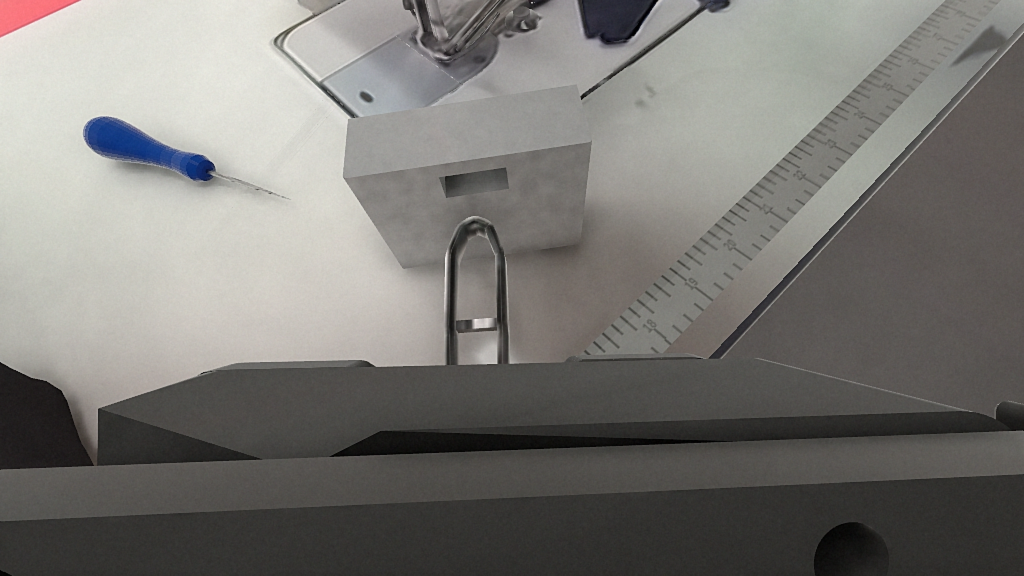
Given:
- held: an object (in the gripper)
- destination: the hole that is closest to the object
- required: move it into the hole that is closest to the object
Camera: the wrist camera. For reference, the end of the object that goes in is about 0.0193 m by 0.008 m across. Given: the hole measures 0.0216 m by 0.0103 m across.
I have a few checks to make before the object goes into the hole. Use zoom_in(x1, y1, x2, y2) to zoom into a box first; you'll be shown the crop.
zoom_in(330, 140, 590, 400)
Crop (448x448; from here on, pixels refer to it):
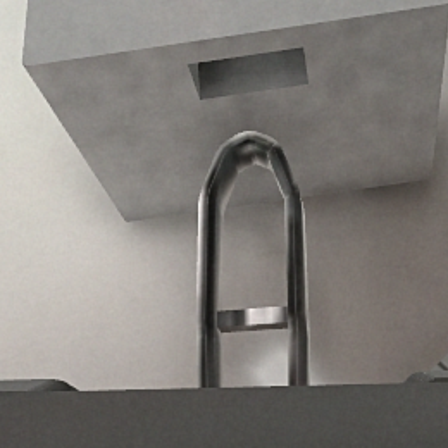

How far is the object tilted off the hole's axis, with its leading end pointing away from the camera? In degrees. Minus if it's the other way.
-5

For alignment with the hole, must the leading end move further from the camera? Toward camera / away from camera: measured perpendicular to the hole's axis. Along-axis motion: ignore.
no

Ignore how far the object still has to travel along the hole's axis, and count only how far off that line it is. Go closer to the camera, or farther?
Closer.

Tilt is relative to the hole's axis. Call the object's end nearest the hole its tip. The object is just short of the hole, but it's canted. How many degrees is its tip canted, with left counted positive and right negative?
-5°

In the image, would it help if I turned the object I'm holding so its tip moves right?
No

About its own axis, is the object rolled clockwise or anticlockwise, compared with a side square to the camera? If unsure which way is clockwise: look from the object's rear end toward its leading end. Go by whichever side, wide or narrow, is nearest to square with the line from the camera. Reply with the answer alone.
anticlockwise

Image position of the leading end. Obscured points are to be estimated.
(252, 141)

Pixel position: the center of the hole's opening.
(249, 74)

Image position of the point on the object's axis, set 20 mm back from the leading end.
(251, 232)

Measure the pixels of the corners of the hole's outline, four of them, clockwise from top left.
(187, 64), (303, 47), (308, 84), (199, 99)

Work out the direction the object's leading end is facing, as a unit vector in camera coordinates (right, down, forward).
[-0.02, -0.93, 0.38]

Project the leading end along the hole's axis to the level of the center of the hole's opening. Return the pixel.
(250, 114)
